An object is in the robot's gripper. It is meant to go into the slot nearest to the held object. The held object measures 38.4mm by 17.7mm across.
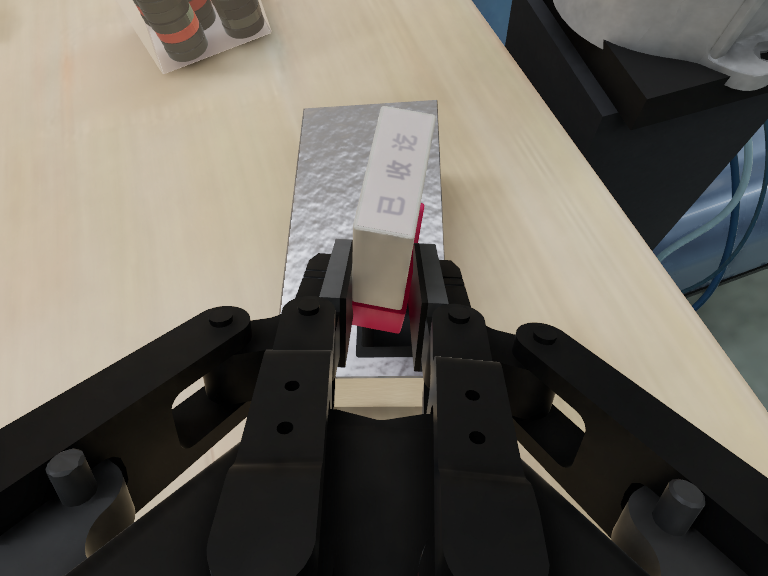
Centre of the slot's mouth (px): (387, 296)
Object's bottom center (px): (384, 277)
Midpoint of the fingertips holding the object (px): (383, 278)
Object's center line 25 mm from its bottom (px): (387, 246)
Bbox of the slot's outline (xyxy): [361, 250, 413, 347]
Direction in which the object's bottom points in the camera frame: [-0.04, 0.35, 0.94]
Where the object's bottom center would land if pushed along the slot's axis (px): (388, 296)
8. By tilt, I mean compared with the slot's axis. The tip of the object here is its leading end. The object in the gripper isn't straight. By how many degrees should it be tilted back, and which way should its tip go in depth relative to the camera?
6°, tip toward the camera
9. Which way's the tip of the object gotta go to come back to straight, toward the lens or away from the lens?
Toward
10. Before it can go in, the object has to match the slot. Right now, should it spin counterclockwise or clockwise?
counterclockwise
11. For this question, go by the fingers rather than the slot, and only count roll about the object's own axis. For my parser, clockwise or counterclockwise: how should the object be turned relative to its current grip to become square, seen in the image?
counterclockwise
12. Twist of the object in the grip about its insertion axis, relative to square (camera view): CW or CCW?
CW
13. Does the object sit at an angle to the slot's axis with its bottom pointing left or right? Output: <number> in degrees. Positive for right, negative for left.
-7
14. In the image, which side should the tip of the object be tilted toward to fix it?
Right
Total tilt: 9°
